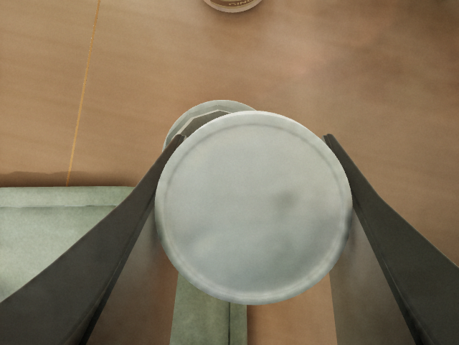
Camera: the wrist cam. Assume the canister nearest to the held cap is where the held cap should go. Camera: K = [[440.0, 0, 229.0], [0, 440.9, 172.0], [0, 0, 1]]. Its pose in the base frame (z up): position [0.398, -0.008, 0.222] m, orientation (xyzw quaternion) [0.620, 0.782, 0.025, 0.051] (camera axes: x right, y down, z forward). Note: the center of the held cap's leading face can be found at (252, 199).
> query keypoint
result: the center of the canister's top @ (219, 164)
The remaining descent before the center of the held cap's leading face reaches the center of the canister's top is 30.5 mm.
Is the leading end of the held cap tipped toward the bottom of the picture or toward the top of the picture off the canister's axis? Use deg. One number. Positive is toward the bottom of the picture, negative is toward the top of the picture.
-5
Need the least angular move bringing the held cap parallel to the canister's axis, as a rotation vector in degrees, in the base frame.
[1, -5, 0]
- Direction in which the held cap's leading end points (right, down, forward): [0.05, -0.19, 0.98]
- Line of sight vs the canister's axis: 6°
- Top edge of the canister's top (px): (219, 105)
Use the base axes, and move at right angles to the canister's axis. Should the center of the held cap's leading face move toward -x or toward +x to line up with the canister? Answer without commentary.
-x
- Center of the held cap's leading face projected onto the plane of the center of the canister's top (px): (251, 183)
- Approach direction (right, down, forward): [0.05, -0.10, 0.99]
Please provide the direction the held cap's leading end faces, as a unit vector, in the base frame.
[-0.09, -0.02, -1.00]
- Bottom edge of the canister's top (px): (219, 222)
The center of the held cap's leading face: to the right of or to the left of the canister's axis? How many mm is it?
Right, 9.8 mm
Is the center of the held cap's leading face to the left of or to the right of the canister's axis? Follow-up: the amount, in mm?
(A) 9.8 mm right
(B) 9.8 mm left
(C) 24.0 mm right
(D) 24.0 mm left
A
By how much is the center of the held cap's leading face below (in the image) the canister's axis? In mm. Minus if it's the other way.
5.6
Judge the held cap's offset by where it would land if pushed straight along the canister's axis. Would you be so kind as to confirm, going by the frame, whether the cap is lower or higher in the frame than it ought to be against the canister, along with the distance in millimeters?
Lower, 5.6 mm
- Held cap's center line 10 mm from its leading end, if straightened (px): (252, 207)
